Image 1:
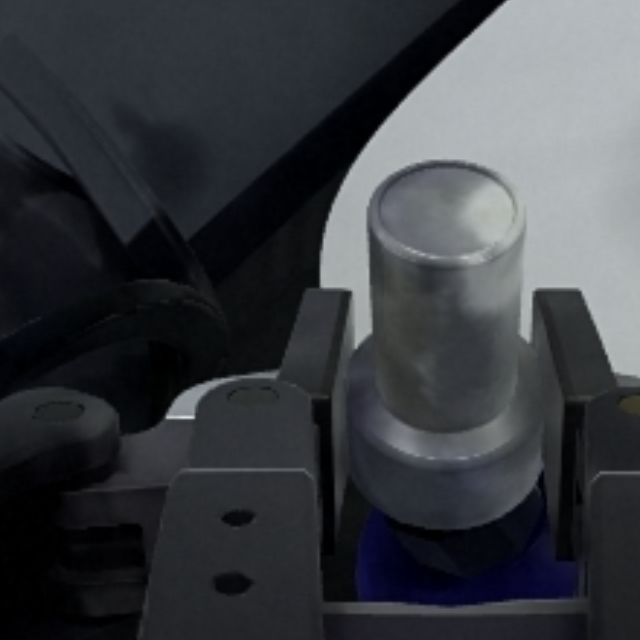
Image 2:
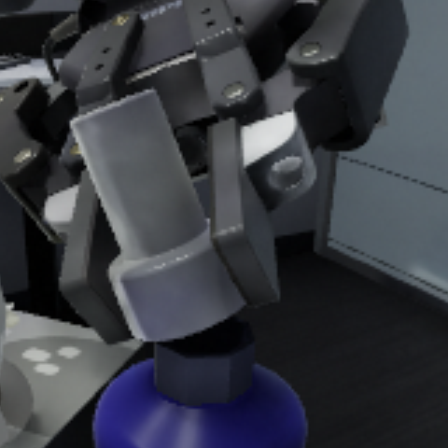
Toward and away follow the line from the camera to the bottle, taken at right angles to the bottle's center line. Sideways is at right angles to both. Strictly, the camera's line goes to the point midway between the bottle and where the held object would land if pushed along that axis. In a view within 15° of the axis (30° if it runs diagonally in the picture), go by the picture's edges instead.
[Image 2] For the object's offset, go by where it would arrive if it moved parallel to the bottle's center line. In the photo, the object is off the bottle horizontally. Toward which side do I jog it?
The right side

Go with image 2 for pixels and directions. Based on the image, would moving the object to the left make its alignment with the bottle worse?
Yes

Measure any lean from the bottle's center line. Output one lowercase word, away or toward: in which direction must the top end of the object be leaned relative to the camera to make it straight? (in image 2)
toward

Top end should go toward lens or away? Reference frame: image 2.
toward

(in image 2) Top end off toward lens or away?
away

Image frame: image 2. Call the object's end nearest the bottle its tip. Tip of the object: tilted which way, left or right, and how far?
22.0° to the right
